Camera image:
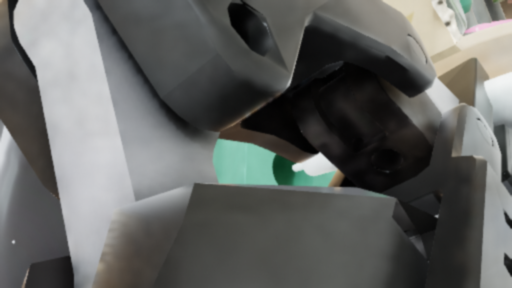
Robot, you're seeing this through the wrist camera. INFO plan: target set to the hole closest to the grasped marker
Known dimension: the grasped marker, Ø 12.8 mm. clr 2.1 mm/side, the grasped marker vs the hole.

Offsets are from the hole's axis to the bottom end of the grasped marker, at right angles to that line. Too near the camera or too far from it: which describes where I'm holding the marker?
Too near the camera.

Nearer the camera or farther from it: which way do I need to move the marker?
Farther from it.

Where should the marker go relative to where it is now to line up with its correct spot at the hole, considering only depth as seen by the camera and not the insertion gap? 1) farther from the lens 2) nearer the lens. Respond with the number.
1

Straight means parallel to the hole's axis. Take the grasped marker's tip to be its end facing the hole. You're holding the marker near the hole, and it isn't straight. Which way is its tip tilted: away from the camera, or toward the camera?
away

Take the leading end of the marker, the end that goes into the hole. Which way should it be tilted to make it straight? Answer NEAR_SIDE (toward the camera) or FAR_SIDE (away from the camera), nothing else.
NEAR_SIDE

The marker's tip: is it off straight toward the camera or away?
Away, by 3°.

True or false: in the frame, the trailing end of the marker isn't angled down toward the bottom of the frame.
False

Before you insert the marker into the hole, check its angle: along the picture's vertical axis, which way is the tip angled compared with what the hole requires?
Up

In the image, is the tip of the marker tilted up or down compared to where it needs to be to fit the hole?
up
